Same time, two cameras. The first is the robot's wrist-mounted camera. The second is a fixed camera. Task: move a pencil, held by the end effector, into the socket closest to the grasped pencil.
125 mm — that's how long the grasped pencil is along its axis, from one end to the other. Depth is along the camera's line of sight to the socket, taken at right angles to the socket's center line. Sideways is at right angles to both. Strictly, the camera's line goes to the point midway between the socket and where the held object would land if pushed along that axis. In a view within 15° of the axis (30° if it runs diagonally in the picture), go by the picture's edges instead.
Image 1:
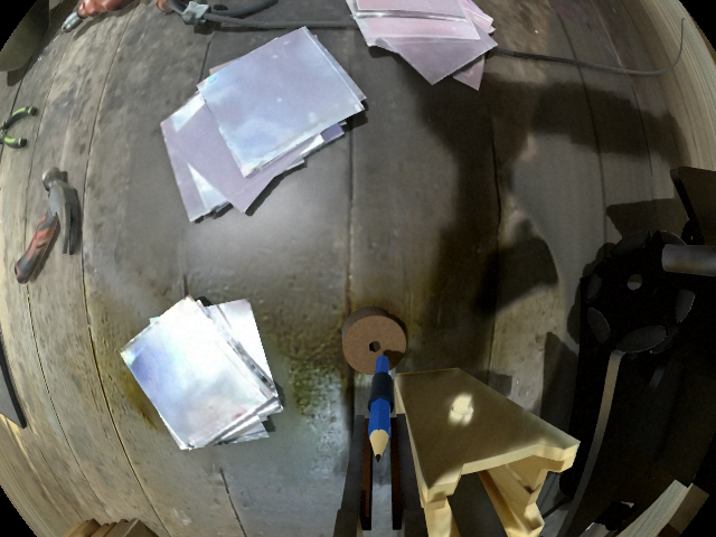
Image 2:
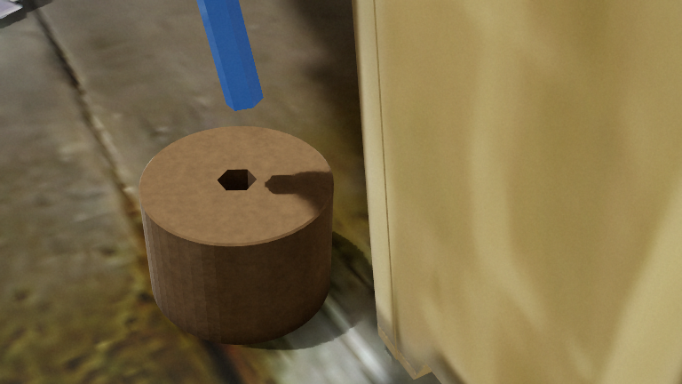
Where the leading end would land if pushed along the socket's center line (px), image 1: (377,348)
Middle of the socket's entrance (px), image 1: (375,346)
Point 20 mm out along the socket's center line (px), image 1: (378,355)
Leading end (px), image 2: (244,100)
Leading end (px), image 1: (382,360)
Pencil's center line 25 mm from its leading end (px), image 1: (382,371)
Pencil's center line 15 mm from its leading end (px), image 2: (230,46)
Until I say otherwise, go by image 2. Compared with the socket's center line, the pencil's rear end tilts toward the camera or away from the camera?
Away
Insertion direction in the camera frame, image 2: [-0.03, 0.78, 0.62]
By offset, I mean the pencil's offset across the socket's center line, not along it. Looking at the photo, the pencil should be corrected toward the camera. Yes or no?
No
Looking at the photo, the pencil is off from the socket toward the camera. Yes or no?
Yes
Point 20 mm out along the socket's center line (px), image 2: (233,116)
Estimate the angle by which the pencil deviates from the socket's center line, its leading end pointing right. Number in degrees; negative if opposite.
11
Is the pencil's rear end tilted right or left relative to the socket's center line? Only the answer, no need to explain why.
Left
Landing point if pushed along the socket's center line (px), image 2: (248,181)
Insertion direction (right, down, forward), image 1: [-0.07, -0.07, 0.99]
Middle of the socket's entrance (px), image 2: (237,179)
